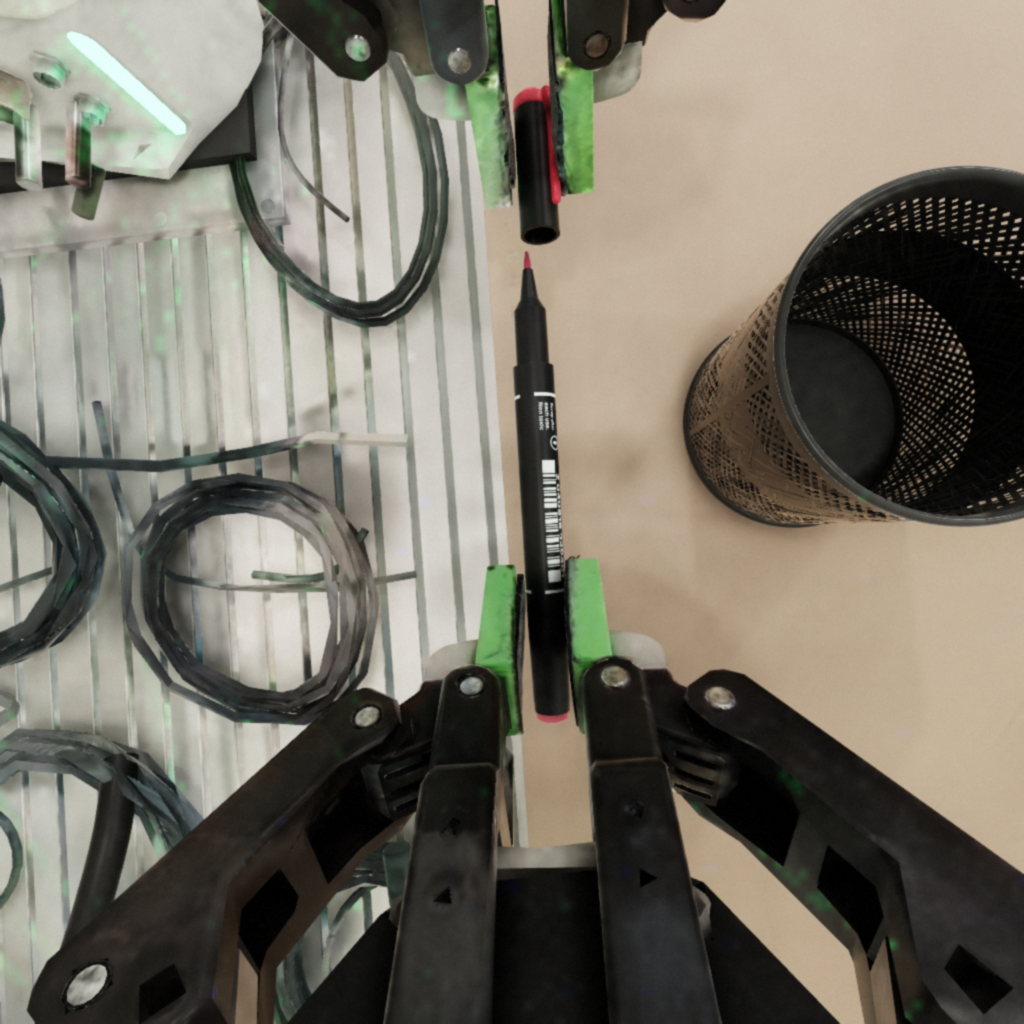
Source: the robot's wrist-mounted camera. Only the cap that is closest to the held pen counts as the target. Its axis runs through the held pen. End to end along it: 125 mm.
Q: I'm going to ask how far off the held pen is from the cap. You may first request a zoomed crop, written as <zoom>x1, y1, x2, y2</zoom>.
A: <zoom>450, 180, 640, 370</zoom>
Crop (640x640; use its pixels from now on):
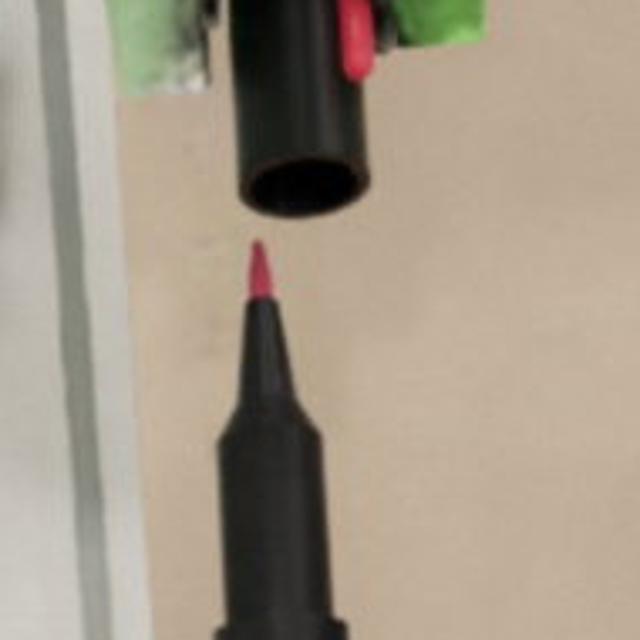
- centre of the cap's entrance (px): (304, 187)
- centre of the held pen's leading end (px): (257, 240)
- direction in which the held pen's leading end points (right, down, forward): [-0.06, -1.00, 0.00]
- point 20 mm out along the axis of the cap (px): (320, 431)
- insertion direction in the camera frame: [-0.06, -1.00, 0.02]
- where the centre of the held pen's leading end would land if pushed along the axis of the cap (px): (253, 167)
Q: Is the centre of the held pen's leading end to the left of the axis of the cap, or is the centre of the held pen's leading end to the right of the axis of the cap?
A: left
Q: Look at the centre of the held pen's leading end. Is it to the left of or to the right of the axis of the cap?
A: left
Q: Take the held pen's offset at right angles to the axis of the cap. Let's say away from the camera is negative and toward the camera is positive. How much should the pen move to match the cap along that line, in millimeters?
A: -3.9 mm
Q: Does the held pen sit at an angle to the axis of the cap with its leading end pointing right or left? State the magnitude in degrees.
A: 0°
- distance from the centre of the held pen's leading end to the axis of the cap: 5.6 mm
